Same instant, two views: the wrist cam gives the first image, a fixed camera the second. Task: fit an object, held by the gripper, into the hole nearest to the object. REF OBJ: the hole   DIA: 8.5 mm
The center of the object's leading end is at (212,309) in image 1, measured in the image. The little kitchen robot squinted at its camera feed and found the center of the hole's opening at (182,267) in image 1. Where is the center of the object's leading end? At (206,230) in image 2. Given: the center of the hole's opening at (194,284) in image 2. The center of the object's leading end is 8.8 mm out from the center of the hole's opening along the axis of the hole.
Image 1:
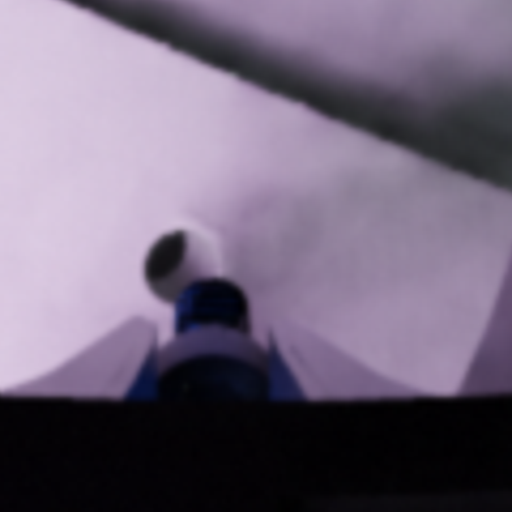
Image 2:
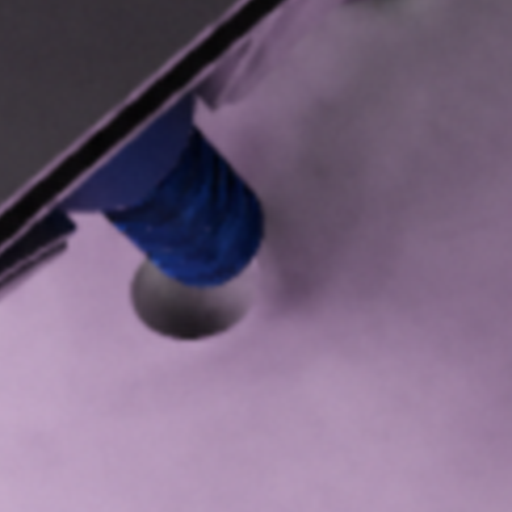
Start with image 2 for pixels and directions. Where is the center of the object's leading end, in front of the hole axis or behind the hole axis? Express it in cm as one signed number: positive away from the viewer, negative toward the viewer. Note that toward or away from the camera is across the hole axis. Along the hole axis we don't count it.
-0.3
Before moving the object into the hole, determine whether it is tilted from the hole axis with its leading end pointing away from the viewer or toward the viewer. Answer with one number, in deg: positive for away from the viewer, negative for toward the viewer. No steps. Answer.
13
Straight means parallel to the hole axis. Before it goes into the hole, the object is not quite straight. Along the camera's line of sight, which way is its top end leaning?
Toward the camera
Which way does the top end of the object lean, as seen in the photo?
Left
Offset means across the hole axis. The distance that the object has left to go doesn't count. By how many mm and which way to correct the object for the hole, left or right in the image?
2 mm left
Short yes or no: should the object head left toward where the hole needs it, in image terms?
Yes
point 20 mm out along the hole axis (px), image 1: (237,306)
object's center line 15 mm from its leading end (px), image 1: (212,362)
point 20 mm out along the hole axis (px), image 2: (144,100)
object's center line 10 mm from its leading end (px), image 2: (155,176)
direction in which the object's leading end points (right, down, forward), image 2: [0.38, 0.33, 0.86]
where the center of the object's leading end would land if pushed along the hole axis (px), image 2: (226,307)
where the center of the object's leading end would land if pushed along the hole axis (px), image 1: (189,292)
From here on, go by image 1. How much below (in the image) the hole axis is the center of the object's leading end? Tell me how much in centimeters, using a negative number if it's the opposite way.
0.3
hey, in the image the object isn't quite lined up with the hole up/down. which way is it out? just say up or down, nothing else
down
